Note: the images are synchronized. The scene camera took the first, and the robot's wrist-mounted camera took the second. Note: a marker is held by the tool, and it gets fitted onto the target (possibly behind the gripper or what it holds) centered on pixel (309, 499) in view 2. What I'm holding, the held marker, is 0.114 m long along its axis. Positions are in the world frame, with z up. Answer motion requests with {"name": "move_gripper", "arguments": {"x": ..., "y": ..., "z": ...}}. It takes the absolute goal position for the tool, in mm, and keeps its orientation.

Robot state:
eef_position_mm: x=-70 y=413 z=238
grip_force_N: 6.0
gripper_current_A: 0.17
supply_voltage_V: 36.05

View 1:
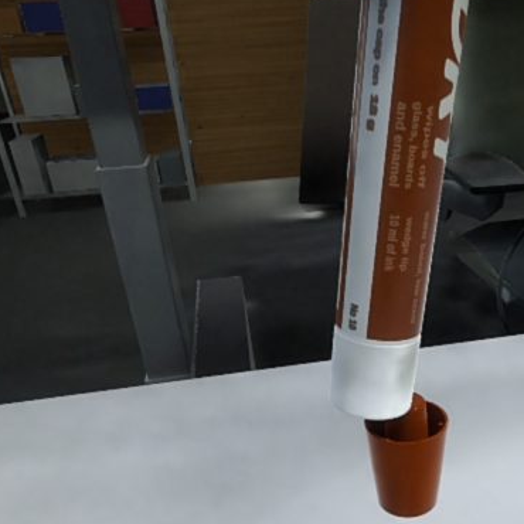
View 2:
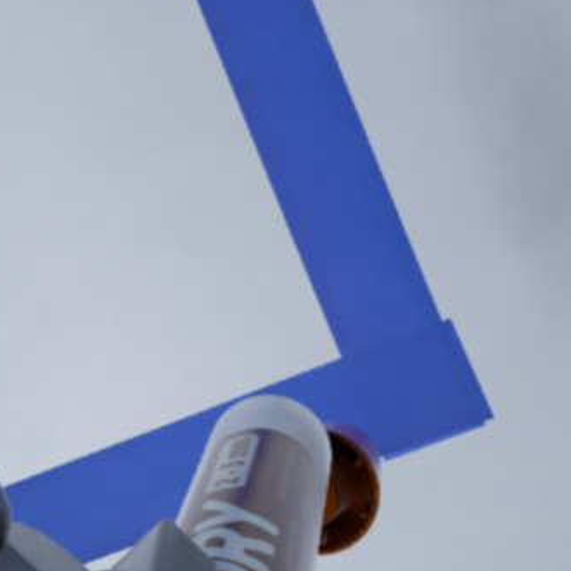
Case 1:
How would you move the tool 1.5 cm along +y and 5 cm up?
{"name": "move_gripper", "arguments": {"x": -70, "y": 428, "z": 288}}
